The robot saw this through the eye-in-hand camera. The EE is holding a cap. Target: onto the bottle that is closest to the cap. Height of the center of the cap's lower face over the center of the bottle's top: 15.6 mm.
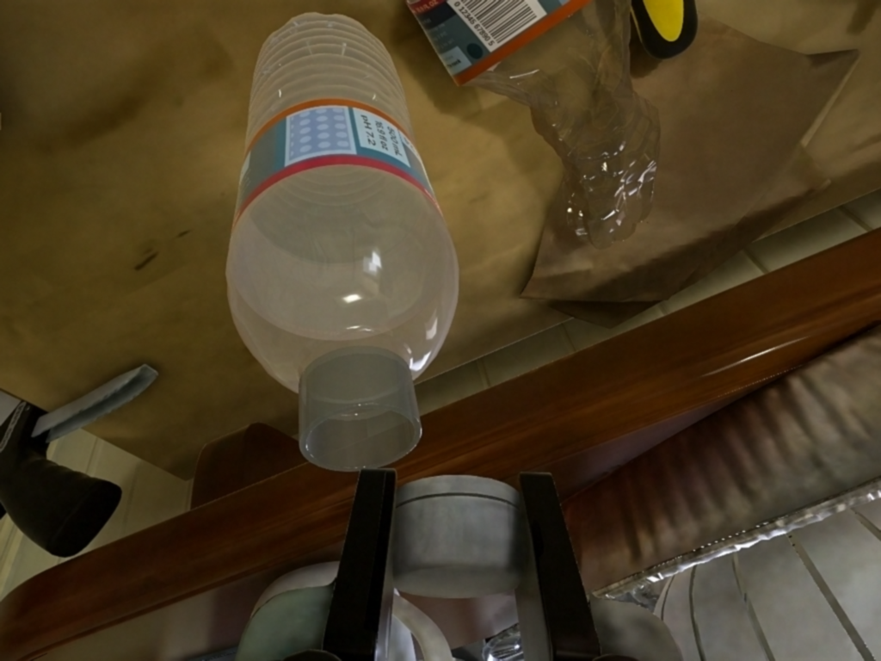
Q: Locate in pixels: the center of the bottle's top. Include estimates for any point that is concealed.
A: [362, 441]
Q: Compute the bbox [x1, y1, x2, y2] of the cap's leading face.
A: [388, 473, 521, 523]
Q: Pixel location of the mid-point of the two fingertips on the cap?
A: [455, 503]
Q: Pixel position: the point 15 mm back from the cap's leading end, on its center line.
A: [456, 581]
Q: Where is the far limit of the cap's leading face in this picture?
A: [455, 523]
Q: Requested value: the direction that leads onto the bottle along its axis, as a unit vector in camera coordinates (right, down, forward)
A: [-0.18, -0.71, 0.68]
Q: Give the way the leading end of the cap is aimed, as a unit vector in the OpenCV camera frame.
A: [0.00, -0.77, 0.63]
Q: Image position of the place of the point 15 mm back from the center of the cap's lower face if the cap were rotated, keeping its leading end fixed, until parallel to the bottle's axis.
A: [471, 578]
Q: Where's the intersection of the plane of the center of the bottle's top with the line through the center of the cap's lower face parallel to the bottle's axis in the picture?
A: [440, 435]
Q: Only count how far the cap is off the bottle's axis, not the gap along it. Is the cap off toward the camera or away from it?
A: away
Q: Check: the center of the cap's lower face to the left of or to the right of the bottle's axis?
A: Right
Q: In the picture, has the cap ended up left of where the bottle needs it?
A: No
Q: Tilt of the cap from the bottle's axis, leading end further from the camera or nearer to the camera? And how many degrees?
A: Nearer, 4°
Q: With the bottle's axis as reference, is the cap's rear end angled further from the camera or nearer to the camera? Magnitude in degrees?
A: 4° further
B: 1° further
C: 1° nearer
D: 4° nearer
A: A
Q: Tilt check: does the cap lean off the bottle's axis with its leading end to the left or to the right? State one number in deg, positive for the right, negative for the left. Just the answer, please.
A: 11
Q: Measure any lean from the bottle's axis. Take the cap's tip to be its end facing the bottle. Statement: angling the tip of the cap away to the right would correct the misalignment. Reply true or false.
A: false
